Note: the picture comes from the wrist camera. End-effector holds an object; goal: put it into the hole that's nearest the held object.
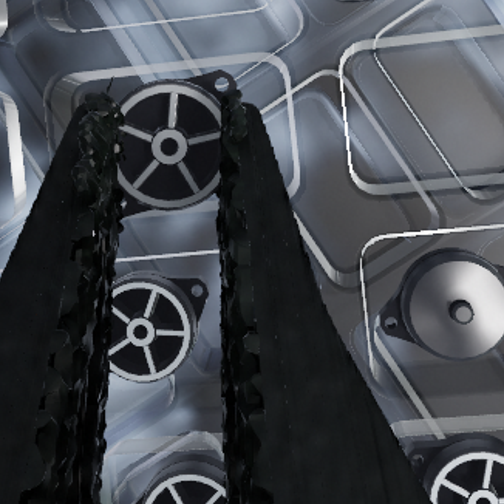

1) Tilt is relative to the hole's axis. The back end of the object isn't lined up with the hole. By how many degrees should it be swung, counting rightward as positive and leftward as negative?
-7°

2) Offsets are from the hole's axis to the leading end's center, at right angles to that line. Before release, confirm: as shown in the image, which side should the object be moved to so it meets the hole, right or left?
Left

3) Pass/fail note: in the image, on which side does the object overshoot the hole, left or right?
Right
